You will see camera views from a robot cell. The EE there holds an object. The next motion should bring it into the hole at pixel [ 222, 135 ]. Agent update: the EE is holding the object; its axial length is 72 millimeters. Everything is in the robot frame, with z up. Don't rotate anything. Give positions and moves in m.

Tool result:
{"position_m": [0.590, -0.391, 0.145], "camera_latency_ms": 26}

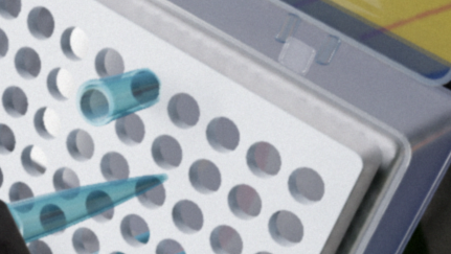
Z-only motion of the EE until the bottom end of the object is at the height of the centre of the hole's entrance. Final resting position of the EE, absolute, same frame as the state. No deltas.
[0.590, -0.391, 0.121]
